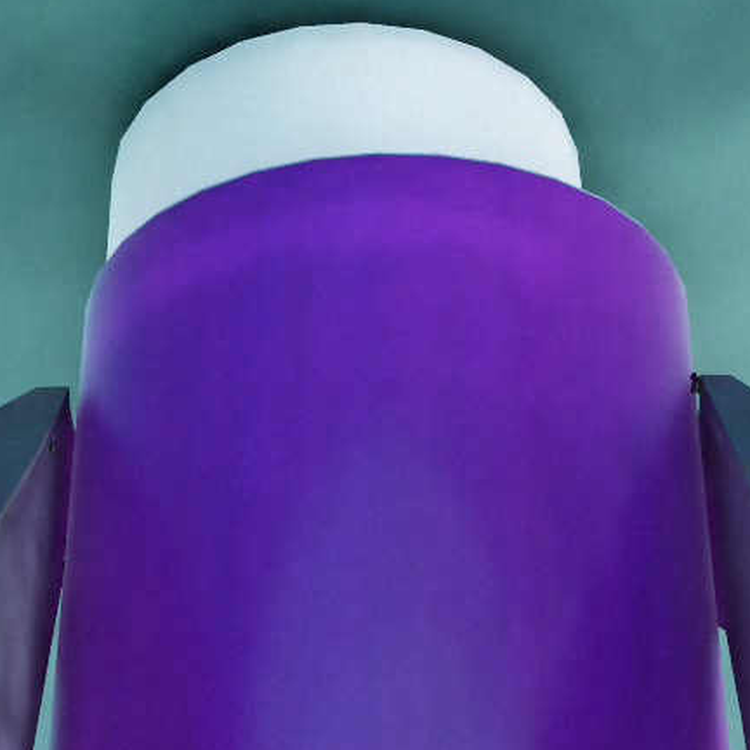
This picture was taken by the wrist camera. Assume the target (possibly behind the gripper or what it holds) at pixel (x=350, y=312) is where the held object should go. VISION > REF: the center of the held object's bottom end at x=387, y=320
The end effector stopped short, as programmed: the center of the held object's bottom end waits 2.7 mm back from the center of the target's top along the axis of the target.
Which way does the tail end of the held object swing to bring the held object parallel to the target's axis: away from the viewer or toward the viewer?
toward
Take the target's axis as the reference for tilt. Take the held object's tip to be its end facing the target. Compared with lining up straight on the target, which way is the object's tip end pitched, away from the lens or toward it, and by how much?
Toward the lens, 6°
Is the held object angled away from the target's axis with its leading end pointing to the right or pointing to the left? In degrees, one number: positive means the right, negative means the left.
+1
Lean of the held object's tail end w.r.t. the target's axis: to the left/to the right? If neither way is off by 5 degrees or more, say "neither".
neither
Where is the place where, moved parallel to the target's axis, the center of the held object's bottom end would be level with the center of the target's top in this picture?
x=386, y=271
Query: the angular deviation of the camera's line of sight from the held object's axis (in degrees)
59
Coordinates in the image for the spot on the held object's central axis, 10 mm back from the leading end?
x=389, y=526
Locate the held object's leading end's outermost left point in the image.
x=86, y=325
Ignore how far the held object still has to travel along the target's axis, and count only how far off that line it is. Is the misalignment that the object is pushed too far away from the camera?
No
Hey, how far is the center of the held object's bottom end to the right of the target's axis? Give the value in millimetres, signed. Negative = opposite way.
+1.7
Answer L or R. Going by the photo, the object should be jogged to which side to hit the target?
L
